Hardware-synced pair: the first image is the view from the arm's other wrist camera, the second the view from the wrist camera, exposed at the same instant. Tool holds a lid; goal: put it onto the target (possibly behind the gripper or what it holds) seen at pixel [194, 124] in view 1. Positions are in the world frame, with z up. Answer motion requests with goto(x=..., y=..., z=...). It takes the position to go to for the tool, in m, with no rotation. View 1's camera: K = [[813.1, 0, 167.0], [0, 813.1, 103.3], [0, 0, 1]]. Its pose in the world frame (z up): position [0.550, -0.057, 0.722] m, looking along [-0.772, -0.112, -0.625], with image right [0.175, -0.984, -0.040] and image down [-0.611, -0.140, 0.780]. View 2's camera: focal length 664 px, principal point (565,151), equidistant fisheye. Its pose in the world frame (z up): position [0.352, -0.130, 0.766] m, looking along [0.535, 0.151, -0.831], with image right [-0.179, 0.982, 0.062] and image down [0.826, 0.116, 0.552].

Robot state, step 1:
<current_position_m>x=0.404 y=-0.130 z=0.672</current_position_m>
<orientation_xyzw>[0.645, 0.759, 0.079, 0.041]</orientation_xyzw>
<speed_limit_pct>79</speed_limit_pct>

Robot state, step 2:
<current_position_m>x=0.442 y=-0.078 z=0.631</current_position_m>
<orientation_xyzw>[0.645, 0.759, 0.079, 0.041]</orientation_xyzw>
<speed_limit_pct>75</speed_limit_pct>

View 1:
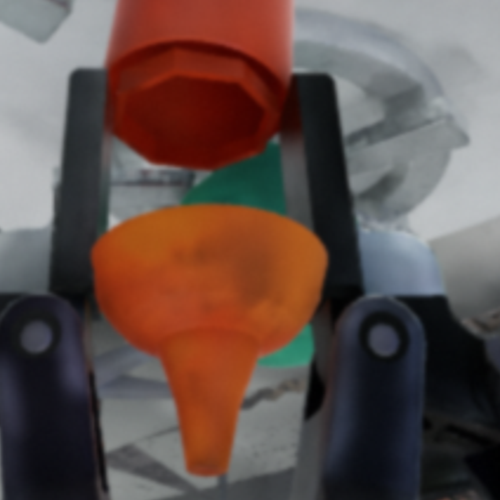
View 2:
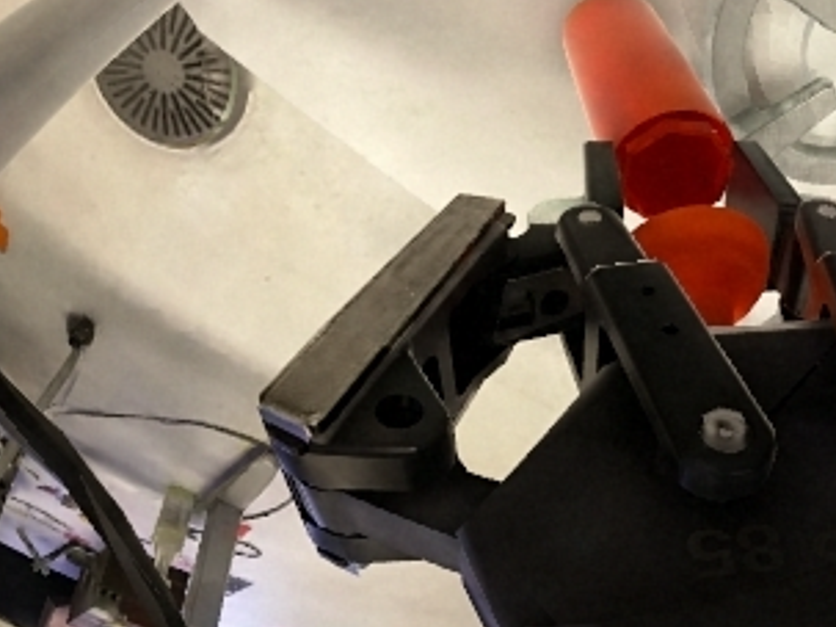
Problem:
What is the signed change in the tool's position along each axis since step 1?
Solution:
x=0.038 y=0.052 z=-0.041

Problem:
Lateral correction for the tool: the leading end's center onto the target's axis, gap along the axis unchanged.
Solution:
goto(x=0.438, y=-0.076, z=0.631)
